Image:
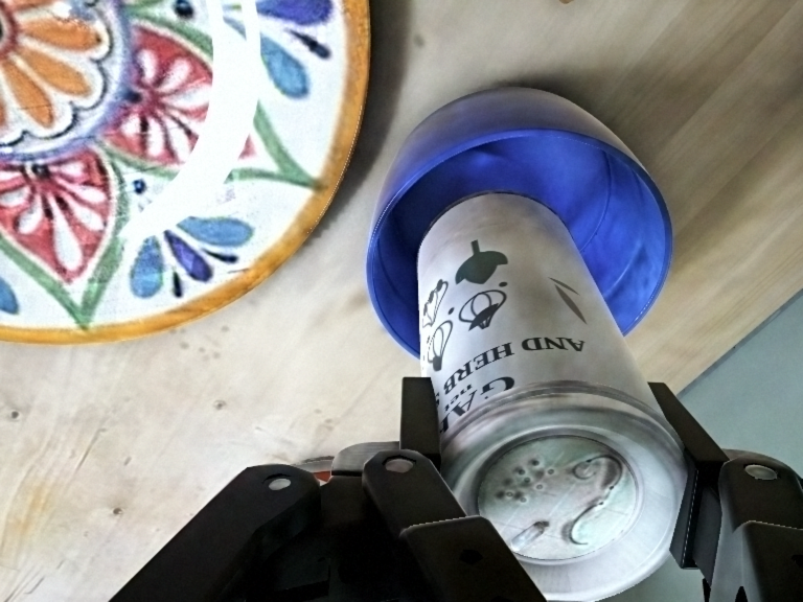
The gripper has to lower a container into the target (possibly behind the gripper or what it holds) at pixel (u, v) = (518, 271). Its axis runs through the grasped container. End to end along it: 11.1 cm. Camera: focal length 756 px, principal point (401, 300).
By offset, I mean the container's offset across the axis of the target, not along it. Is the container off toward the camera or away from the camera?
toward the camera
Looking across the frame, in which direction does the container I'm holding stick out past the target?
To the left.
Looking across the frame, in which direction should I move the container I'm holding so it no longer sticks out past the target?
To the right.
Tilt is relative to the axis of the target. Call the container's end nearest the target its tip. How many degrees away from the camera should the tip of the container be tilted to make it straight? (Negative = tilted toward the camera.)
-10.5°
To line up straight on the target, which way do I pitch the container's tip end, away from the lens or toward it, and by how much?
Toward the lens, 10.5°
